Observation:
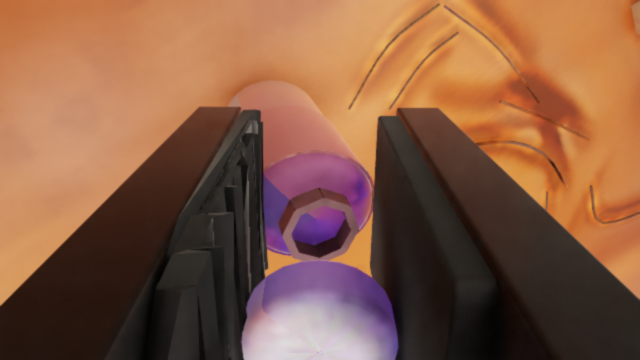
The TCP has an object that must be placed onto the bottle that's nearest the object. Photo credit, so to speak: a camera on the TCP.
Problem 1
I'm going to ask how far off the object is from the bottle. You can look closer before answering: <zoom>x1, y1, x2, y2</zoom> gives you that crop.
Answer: <zoom>140, 10, 490, 360</zoom>
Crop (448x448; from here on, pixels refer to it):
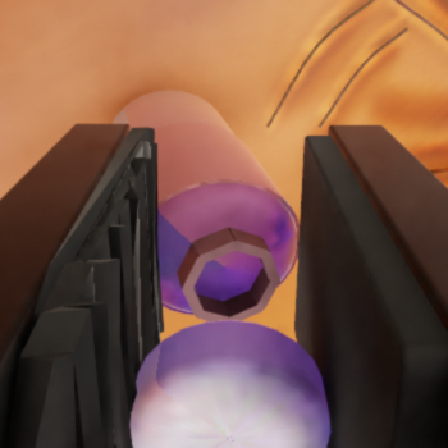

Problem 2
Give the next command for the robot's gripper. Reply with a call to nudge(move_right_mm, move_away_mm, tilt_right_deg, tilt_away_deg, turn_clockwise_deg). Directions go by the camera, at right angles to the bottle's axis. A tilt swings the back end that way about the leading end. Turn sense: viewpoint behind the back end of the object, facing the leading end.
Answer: nudge(4.6, 6.8, 11, 9, 0)

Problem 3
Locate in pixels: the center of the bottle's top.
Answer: (232, 284)

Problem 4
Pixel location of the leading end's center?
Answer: (229, 385)

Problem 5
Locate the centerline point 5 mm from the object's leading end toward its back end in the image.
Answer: (230, 421)

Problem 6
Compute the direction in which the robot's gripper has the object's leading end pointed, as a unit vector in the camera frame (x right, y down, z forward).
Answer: [-0.01, -0.39, 0.92]

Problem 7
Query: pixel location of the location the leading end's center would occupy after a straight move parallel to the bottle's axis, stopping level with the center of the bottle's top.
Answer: (184, 258)

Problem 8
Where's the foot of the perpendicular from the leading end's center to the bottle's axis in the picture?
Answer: (290, 412)
